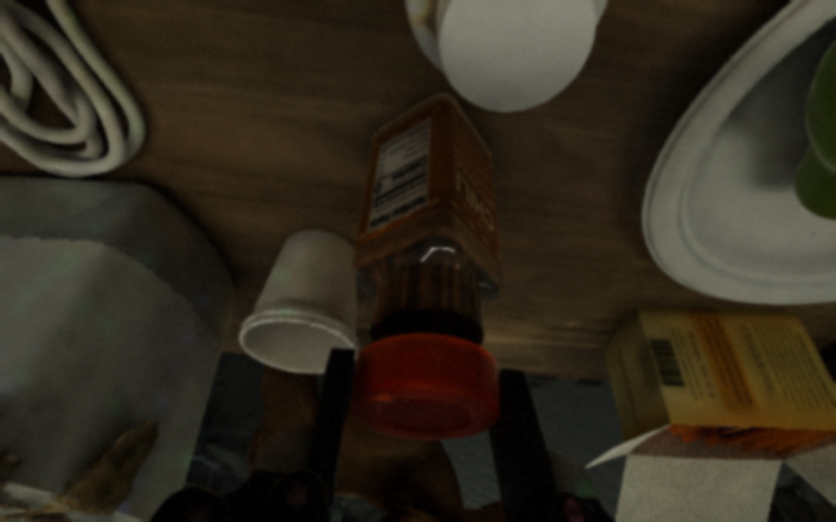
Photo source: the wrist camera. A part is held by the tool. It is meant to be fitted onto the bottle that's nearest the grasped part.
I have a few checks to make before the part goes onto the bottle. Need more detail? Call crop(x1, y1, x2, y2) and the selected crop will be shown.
crop(290, 170, 540, 420)
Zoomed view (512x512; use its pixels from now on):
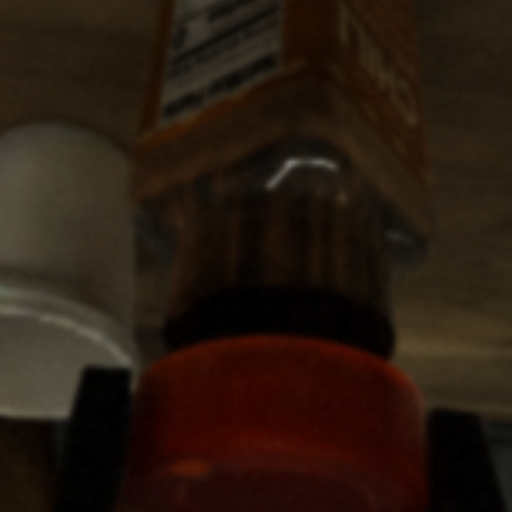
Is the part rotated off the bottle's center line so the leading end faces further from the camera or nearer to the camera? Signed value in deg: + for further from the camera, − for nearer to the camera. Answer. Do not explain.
0
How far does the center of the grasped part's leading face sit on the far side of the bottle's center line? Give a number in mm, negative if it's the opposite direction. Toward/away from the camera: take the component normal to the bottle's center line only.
1.7
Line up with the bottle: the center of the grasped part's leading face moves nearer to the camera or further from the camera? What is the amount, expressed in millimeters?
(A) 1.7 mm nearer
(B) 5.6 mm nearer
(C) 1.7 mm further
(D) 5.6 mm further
A
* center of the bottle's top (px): [278, 343]
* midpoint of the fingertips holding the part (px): [273, 411]
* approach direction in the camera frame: [0.04, -0.78, 0.63]
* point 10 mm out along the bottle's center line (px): [276, 401]
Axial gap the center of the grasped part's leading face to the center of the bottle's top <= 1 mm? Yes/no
no
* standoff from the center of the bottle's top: 10.3 mm
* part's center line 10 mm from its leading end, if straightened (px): [276, 471]
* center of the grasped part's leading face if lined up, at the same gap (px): [276, 403]
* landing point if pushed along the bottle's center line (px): [280, 348]
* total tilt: 0 degrees
